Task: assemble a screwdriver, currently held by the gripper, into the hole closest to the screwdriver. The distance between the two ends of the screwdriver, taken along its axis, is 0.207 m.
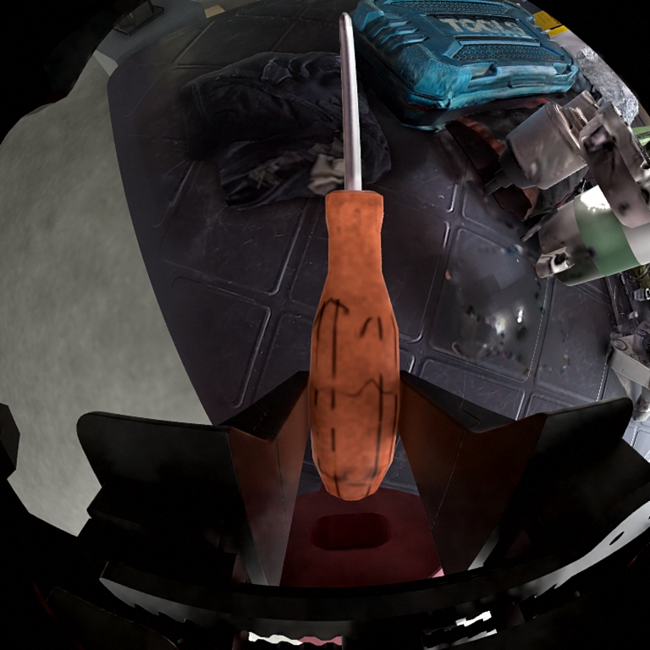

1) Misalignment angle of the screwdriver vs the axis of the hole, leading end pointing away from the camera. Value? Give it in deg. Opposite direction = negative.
8
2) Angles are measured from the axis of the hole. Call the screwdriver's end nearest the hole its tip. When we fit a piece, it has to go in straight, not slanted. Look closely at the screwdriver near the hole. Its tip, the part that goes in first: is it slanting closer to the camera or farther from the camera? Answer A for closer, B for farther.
B
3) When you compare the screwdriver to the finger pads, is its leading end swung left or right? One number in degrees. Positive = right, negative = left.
0
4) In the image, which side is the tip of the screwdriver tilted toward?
Left
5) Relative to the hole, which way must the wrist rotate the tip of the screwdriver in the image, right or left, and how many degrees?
Right, 3 degrees
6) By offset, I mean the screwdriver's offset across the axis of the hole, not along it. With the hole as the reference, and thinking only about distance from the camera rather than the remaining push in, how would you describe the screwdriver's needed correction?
Closer to the camera
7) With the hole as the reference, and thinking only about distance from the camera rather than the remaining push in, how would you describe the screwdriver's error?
Further from the camera than the target
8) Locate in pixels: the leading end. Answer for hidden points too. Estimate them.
(351, 492)
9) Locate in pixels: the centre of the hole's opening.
(350, 530)
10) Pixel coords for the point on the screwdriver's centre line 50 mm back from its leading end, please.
(354, 371)
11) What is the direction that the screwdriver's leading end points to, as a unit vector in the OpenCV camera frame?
[0.01, 1.00, 0.10]
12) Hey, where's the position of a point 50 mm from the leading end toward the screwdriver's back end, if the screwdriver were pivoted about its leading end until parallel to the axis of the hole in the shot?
(345, 368)
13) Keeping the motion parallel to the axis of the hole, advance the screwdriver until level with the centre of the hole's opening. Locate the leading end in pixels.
(352, 518)
